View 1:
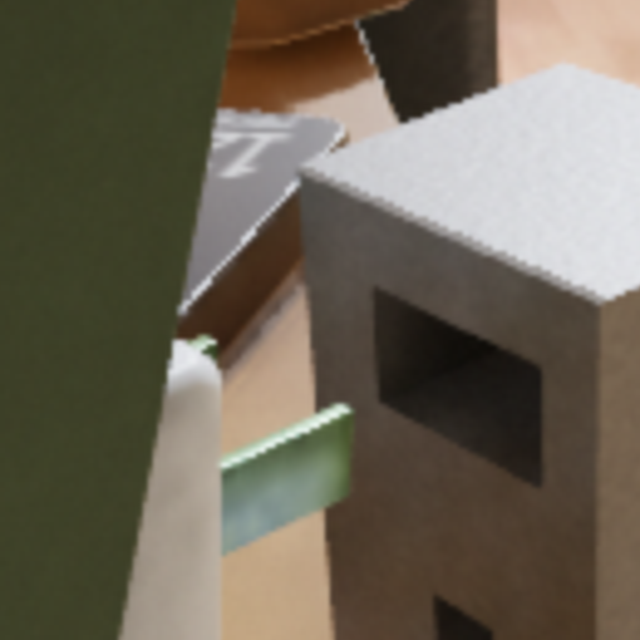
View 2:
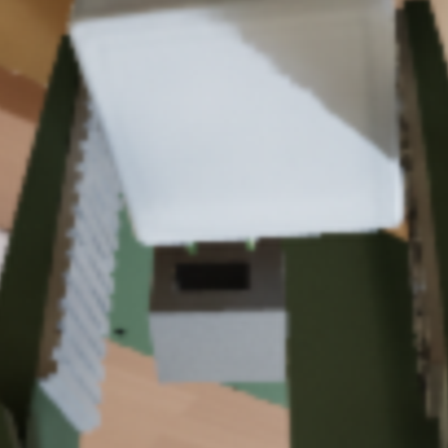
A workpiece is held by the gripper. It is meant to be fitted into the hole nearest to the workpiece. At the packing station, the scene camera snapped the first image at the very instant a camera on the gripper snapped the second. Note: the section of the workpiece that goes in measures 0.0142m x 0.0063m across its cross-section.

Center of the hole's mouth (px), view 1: [455, 385]
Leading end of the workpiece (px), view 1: [277, 413]
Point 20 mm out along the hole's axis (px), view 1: [213, 495]
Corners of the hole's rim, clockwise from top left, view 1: [371, 284], [542, 367], [543, 491], [378, 401]
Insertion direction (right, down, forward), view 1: [0.83, -0.39, 0.40]
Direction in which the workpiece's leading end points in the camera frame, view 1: [0.77, -0.37, 0.52]
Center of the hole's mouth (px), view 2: [211, 276]
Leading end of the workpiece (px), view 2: [222, 241]
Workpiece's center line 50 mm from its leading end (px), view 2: [178, 58]
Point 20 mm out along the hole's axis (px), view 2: [206, 211]
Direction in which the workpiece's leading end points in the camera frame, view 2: [0.20, 0.71, 0.67]
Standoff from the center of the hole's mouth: 12.5 mm
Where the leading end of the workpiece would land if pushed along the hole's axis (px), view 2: [224, 281]
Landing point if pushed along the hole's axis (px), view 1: [424, 348]

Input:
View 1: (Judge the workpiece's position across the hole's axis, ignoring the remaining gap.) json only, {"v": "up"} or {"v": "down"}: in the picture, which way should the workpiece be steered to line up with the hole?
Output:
{"v": "down"}

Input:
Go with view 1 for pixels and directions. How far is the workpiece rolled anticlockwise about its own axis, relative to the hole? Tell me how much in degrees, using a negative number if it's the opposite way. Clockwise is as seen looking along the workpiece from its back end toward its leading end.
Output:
-3

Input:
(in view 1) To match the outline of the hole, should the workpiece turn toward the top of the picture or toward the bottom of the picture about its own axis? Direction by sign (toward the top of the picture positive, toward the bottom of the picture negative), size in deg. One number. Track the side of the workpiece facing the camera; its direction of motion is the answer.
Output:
3

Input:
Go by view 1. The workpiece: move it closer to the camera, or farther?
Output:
Closer

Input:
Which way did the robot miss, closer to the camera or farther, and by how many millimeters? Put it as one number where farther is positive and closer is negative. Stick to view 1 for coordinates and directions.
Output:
+1.6 mm

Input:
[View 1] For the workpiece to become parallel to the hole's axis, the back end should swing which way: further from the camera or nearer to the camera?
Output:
Further

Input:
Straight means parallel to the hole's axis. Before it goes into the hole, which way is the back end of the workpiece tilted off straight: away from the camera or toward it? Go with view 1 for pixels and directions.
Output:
The back end is tilted 8° toward the camera.
